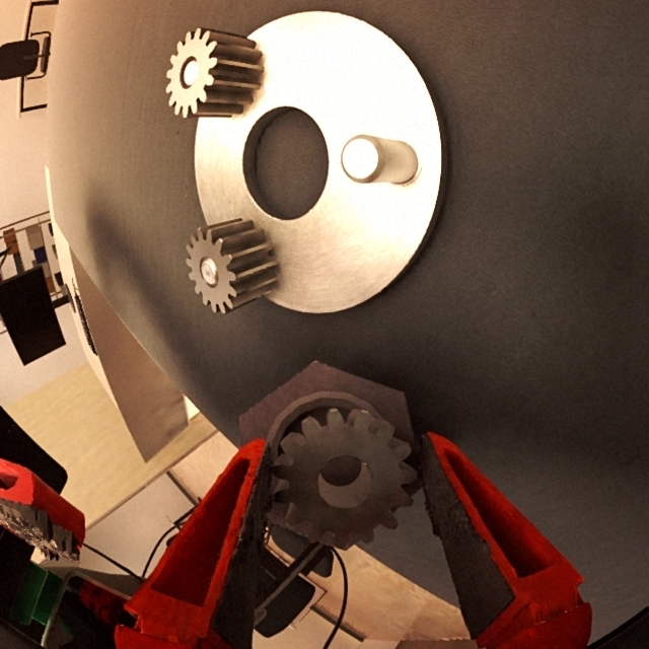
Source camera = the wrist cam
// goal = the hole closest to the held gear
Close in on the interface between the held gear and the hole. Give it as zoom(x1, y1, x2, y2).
zoom(240, 370, 480, 610)
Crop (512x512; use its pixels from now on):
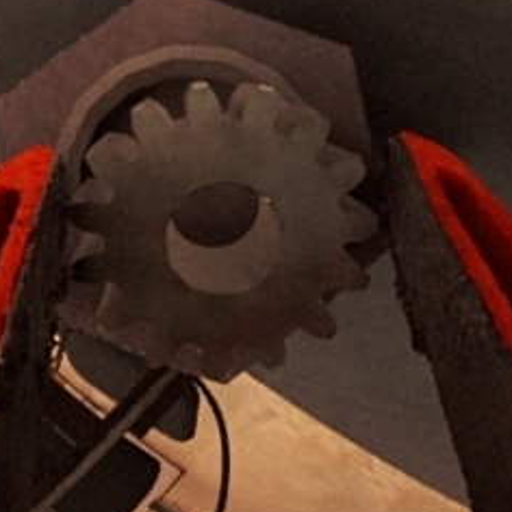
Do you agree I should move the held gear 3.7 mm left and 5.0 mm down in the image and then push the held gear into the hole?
No. That move goes the wrong way. Tilt the held gear's tail end 13 deg up in the image, pivoting on its leading end. Move the held gear 3.7 mm left and 5.0 mm up in the image. Then push it straight in.
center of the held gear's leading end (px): [213, 204]
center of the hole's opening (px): [191, 178]
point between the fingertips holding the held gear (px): [221, 179]
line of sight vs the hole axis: 4 deg
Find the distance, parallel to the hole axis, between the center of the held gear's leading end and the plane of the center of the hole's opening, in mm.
Hard to tell from nearly end-on: probably 0 to 13 mm. A look from the side would settle it.
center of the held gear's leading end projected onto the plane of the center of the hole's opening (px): [212, 205]
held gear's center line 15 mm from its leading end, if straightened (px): [217, 201]
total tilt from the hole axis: 13 deg
